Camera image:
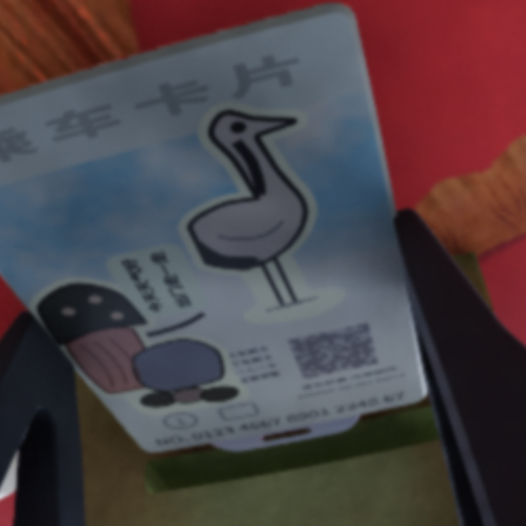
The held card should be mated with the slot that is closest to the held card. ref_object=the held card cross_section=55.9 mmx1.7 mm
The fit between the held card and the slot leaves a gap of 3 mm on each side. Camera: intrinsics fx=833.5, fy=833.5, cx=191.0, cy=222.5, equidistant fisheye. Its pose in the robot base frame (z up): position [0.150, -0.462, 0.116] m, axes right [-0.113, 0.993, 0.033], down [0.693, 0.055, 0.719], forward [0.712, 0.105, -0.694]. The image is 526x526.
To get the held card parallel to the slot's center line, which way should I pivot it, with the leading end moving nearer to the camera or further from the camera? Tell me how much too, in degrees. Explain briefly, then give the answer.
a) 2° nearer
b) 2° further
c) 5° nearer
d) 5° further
Leading end at (290, 440)
50 mm back along its center line: (220, 299)
If it were straight, that would be at (221, 290)
The difference has a component of 7.5 px nearer to the camera
At about 5.06 px/mm, that's 7.5 / 5.06 = 1.5 mm
Its tail end leans asin(1.5 / 50) = 2° that way, so its leading end points further from the camera
So: a

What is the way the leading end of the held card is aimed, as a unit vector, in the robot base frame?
[0.91, 0.41, -0.03]

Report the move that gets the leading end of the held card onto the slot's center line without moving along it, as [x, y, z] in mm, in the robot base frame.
[-0.1, 0.3, 2.4]

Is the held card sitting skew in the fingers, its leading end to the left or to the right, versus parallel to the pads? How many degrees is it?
0°

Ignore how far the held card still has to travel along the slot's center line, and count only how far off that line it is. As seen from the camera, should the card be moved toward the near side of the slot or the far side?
near

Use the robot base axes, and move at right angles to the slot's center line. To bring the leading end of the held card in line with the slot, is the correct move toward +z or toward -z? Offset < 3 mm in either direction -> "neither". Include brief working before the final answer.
Move to the right ≈ -0.3 mm, along [-0.39, 0.88, -0.27]
Move further from the camera ≈ -2.4 mm, along [0.11, -0.25, -0.96]
z: -0.3 × -0.27 + -2.4 × -0.96 = 2.4 mm
So: neither

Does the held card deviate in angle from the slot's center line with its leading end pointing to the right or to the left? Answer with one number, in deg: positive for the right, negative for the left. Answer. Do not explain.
1

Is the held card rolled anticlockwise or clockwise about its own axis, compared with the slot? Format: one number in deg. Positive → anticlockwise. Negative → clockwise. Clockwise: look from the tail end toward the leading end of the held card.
0

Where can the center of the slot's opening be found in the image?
(293, 451)

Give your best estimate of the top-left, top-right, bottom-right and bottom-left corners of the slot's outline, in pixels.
(144, 461), (445, 402), (452, 436), (144, 494)

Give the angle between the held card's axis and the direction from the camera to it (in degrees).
28

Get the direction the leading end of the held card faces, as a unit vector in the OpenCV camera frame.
[0.30, 0.63, 0.71]

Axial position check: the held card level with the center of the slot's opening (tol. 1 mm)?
yes

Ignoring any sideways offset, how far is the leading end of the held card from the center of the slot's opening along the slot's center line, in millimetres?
0.3 mm

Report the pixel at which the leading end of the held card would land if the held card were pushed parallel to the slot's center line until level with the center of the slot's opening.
(290, 441)
